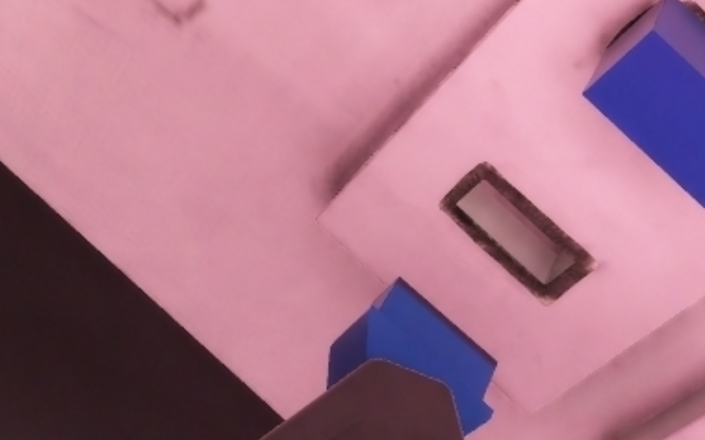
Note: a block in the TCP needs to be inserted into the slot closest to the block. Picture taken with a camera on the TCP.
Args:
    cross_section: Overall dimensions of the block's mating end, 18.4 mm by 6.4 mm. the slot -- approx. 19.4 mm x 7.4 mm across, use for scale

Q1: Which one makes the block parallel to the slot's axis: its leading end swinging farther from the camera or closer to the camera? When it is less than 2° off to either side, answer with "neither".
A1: neither
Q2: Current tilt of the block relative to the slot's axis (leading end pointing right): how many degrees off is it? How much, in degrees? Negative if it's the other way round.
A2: -1
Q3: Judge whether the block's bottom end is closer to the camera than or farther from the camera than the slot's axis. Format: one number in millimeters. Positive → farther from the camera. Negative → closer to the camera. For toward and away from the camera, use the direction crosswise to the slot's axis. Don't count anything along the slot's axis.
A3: 6.5
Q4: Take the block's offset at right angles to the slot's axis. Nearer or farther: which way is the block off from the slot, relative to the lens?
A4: Farther
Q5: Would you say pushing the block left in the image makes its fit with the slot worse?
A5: Yes
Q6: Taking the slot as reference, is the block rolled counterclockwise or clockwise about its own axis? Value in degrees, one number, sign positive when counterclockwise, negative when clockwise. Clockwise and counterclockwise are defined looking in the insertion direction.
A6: 1
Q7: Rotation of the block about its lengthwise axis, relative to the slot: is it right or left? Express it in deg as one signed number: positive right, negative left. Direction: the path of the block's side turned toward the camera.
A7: -1
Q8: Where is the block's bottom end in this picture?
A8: (435, 331)
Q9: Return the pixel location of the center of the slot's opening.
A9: (514, 234)
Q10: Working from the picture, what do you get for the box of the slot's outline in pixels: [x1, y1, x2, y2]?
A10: [453, 177, 577, 289]
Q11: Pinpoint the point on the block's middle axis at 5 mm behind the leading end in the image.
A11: (424, 351)
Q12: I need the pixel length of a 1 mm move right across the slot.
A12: 6.6
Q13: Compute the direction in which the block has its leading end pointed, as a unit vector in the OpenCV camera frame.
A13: [0.38, -0.47, 0.80]
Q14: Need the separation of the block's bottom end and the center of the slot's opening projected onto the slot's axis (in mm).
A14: 22.1 mm
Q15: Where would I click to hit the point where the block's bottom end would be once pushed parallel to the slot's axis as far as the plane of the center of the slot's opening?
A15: (478, 254)
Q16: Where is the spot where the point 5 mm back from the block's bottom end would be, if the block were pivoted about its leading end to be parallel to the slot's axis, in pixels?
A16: (423, 351)
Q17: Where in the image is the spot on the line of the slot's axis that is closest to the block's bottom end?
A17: (474, 311)
